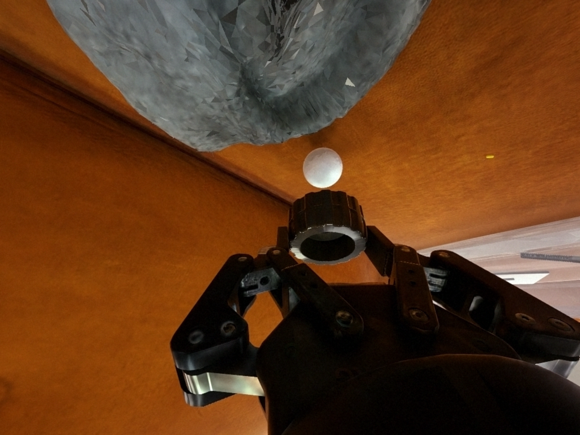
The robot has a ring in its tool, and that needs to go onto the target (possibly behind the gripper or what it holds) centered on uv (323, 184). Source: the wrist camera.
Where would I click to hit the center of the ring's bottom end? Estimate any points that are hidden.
[324, 215]
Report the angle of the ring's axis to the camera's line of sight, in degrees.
50 degrees
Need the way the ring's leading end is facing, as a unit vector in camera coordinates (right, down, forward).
[0.03, -0.77, 0.64]
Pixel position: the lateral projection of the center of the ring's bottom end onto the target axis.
[324, 217]
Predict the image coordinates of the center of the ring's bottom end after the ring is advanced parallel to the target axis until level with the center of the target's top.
[322, 182]
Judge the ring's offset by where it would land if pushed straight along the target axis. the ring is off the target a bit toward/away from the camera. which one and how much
toward, 2.7 mm
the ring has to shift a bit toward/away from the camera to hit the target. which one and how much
away, 2.7 mm
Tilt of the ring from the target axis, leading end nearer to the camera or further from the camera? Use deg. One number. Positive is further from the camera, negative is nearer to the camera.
14
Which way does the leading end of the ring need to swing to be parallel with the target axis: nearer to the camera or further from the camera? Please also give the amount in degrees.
Nearer, 14 degrees
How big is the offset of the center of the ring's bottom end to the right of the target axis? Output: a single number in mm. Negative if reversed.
-0.6
